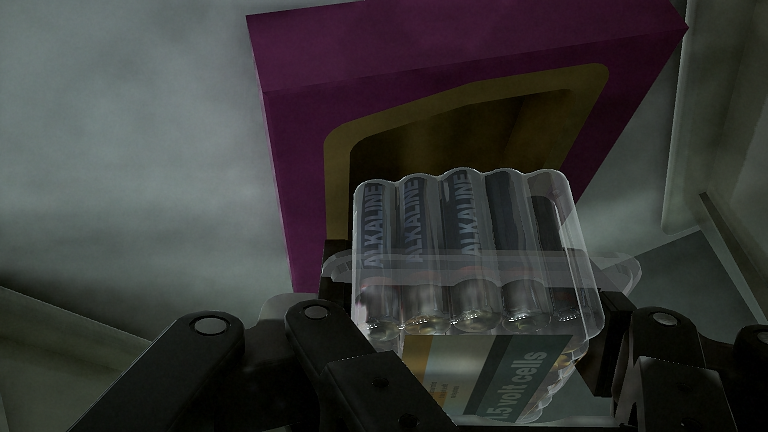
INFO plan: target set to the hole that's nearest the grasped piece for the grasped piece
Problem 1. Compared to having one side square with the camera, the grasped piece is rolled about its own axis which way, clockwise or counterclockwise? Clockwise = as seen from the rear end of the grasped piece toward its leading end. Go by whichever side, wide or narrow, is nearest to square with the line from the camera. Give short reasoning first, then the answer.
Across its leading end, its midline runs from (354, 238) to (540, 241)
Square to the camera, that would run from (355, 248) to (542, 231)
So it's rolled about 10° clockwise
Answer: Clockwise
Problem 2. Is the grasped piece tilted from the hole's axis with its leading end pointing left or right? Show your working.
Leading end at (447, 240)
30 mm back along its center line: (456, 334)
If it were straight, that would be at (482, 336)
The difference has a component of 23.2 px left
At about 3.8 px/mm, that's 23.2 / 3.8 = 6.1 mm
Its rear end leans asin(6.1 / 30) = 12° that way, so its leading end points right
Answer: Right
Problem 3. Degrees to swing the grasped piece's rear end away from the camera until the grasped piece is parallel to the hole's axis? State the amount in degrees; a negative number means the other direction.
11
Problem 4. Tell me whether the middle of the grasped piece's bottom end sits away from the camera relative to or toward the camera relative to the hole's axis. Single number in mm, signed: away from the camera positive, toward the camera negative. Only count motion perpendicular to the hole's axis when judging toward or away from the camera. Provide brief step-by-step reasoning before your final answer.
Leading end at (447, 240), hole at (448, 185)
Gap along the axis ≈ 13.1 mm
Pushed straight in, it lands at (434, 203)
Its miss has a component of 11.4 px away from the camera
Scale that way ≈ 1.64 px/mm
Offset = 11.4 / 1.64 = 7.0 mm
Answer: 7.0
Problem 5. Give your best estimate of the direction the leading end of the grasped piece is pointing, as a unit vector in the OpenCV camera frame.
[-0.01, -0.79, 0.61]
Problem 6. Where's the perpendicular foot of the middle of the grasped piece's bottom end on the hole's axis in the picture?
(463, 223)
